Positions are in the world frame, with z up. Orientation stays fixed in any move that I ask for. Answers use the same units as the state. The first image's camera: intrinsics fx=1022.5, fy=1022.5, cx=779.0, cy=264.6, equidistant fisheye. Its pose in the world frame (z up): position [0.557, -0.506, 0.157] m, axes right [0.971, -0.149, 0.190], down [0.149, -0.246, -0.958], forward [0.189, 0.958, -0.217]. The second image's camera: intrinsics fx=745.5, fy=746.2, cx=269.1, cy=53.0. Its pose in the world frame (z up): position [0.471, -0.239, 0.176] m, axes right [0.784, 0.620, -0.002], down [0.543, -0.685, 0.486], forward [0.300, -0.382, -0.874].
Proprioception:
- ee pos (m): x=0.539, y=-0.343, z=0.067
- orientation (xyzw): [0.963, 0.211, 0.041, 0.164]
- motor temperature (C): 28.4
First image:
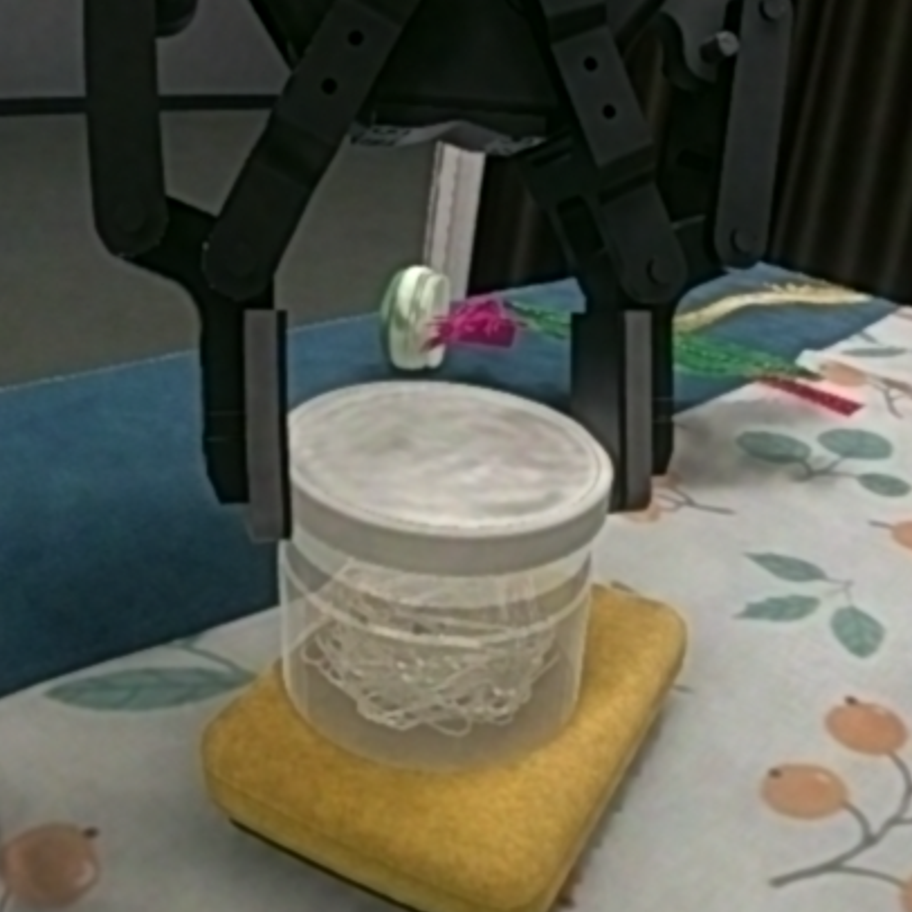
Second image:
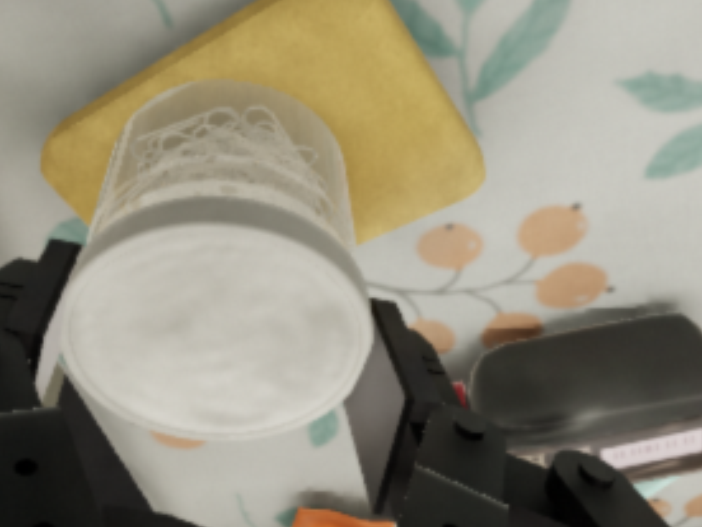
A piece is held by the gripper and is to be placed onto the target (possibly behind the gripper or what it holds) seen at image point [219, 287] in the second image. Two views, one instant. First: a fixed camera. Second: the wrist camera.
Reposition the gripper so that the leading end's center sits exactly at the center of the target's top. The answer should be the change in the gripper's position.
x=0.000, y=0.000, z=-0.007
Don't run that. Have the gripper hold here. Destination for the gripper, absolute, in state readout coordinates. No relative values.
x=0.539, y=-0.343, z=0.067
